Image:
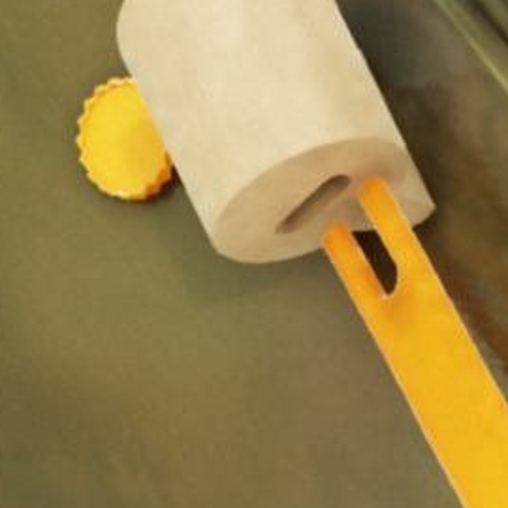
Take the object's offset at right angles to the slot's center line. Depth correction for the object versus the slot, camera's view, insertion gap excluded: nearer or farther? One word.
nearer
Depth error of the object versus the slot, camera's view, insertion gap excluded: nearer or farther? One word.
farther
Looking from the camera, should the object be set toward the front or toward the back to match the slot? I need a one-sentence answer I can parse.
It should be set toward the front.
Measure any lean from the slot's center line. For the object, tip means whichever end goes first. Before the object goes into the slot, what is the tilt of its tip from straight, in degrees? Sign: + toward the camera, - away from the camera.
-15°
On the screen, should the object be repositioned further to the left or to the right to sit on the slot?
It should be repositioned further to the left.
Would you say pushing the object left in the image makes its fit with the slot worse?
No
